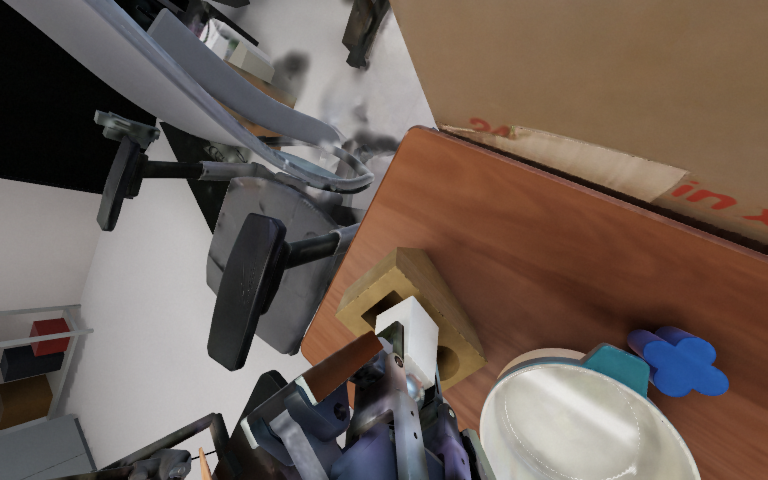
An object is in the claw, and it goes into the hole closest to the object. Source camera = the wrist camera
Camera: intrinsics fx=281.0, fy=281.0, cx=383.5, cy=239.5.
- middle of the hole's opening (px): (392, 318)
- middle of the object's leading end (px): (407, 321)
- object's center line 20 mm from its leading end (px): (406, 338)
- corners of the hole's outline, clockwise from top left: (360, 315), (393, 289), (424, 320), (390, 345)
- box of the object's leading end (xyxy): [376, 294, 439, 346]
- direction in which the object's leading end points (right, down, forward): [0.13, -0.34, 0.93]
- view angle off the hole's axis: 33 degrees
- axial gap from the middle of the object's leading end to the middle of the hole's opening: 5.6 mm
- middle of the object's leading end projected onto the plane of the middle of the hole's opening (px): (407, 317)
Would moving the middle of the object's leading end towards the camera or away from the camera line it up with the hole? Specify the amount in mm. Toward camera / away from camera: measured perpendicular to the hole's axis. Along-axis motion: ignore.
1.3 mm away
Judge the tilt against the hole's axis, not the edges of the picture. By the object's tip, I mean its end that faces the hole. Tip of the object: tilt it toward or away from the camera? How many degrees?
Away, 3°
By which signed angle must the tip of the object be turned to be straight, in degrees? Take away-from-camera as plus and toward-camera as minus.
+3°
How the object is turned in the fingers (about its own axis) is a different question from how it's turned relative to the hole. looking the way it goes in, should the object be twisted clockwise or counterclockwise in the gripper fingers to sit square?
counterclockwise
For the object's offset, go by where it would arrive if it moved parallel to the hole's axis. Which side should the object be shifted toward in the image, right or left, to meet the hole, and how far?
Left, 12.4 mm
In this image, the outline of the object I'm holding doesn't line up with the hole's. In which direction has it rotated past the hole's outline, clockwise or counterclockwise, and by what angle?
Clockwise, 6°.
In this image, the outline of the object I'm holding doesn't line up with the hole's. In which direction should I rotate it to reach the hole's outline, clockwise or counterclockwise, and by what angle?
Counterclockwise, 6°.
